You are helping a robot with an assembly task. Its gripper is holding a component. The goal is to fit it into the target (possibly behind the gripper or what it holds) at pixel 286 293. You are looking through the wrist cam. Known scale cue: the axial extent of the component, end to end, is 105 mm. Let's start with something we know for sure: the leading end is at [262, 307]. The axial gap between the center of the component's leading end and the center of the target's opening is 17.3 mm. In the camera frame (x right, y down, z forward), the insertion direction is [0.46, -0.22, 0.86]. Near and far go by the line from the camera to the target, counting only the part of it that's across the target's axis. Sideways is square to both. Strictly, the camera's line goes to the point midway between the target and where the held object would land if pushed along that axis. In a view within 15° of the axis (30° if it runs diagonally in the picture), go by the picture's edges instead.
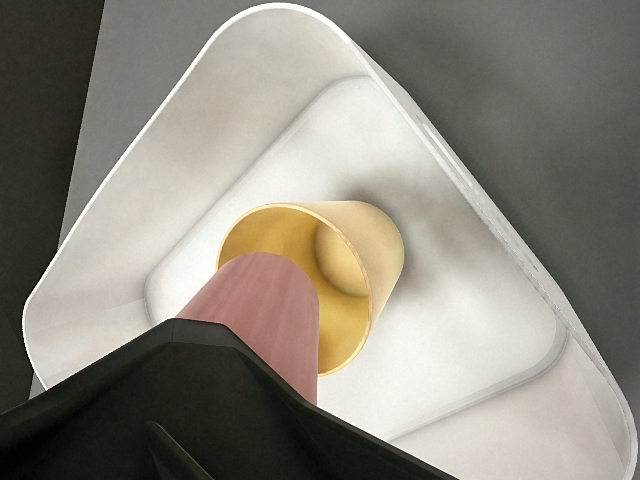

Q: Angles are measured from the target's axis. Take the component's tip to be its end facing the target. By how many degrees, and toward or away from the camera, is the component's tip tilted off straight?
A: 24 degrees, away from the camera.
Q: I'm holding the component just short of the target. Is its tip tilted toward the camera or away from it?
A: Away from the camera.
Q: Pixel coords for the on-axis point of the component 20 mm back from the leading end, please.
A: [253, 327]
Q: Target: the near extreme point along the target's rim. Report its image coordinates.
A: [352, 252]
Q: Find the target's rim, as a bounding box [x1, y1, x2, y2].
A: [217, 207, 367, 374]
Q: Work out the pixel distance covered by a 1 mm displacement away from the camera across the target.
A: 1.9
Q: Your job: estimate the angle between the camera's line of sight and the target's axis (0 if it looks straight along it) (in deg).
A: 38
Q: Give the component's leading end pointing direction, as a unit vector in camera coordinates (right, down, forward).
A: [0.01, -0.19, 0.98]
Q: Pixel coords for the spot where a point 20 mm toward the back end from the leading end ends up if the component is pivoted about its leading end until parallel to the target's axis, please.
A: [228, 327]
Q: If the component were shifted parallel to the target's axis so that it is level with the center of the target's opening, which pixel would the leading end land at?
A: [285, 292]
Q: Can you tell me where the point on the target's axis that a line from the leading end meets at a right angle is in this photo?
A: [262, 308]
